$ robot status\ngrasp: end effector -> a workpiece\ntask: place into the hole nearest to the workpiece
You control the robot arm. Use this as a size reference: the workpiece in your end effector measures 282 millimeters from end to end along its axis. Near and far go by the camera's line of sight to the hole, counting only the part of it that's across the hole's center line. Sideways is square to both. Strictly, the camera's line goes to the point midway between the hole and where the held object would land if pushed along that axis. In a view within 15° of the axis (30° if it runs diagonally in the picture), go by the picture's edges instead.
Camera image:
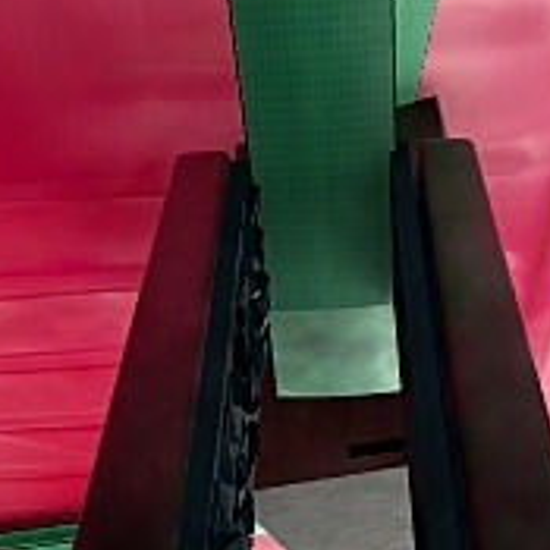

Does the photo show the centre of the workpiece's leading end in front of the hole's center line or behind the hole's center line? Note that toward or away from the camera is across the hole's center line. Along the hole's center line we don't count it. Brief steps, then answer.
Leading end at (340, 392), hole at (400, 444)
Gap along the axis ≈ 25.6 mm
Pushed straight in, it lands at (387, 469)
Its miss has a component of 15.1 px toward the viewer
Scale that way ≈ 6.34 px/mm
Offset = 15.1 / 6.34 = 2.4 mm
=> In front

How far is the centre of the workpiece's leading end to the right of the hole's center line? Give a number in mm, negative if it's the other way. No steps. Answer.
-3.5

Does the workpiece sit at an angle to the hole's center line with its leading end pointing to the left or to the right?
Left

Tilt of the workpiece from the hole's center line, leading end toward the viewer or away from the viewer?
Toward
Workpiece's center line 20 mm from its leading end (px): (330, 264)
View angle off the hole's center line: 26°
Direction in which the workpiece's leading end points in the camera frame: [0.07, 0.82, 0.57]
